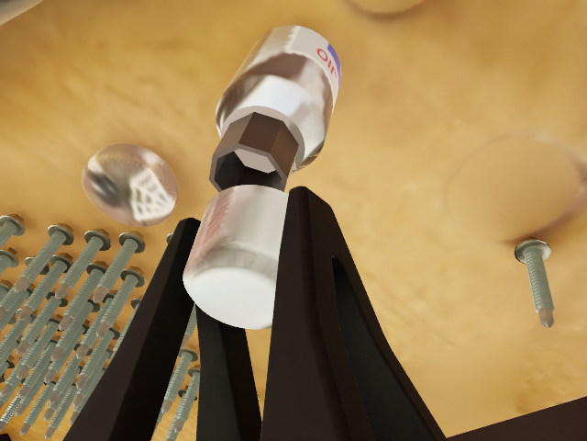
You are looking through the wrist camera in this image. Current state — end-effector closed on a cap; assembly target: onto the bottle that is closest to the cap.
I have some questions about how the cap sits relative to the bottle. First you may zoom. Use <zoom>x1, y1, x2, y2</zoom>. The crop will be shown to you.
<zoom>190, 90, 420, 320</zoom>
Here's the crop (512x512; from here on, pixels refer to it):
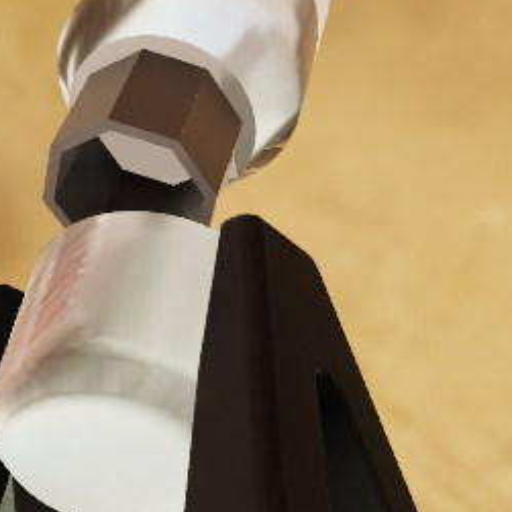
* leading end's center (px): (160, 305)
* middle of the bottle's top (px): (127, 198)
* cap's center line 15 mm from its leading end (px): (128, 420)
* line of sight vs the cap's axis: 49°
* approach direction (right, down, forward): [0.19, -0.64, 0.74]
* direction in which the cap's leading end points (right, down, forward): [0.16, -0.72, 0.68]

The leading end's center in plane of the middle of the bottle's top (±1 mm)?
no
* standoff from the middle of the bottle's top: 19.6 mm
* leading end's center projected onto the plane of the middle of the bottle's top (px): (200, 195)

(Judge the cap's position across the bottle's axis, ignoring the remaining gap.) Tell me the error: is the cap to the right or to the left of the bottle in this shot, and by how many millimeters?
To the right, 7.8 millimeters

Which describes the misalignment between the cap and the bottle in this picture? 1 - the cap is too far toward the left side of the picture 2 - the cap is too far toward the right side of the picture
2

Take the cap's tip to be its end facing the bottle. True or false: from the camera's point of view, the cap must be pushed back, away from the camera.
True

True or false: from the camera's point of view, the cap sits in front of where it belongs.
True

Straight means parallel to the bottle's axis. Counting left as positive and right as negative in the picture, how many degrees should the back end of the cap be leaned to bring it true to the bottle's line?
3°

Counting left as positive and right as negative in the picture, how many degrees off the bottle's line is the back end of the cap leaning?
-3°

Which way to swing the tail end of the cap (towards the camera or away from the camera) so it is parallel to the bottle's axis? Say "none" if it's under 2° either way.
towards

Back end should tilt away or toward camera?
toward
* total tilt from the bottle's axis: 6°
